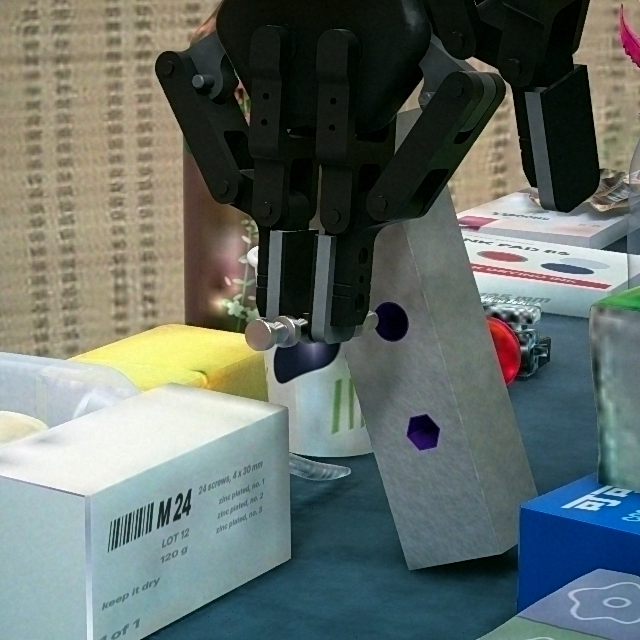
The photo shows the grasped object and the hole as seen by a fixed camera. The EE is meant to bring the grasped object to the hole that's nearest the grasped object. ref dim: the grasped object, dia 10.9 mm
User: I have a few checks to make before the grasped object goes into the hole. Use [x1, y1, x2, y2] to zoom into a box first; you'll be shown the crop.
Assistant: [330, 250, 440, 360]
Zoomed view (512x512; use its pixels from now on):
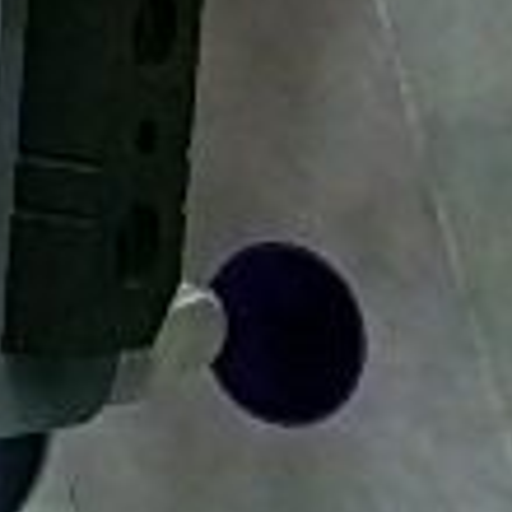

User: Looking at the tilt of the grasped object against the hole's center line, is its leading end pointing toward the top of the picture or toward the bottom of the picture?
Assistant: Down

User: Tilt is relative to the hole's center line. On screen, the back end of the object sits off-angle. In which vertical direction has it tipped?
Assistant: Up

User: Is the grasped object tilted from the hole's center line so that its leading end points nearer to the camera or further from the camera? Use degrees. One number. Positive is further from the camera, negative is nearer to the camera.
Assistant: 3

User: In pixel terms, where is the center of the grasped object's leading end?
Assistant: [194, 323]

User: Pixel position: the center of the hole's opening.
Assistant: [283, 334]

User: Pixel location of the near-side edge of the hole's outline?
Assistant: [352, 305]

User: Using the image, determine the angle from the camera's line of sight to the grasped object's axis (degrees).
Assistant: 30

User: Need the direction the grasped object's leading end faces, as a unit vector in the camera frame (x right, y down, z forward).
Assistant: [0.51, -0.07, 0.86]

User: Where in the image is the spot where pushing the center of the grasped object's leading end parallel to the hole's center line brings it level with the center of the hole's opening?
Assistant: [277, 288]
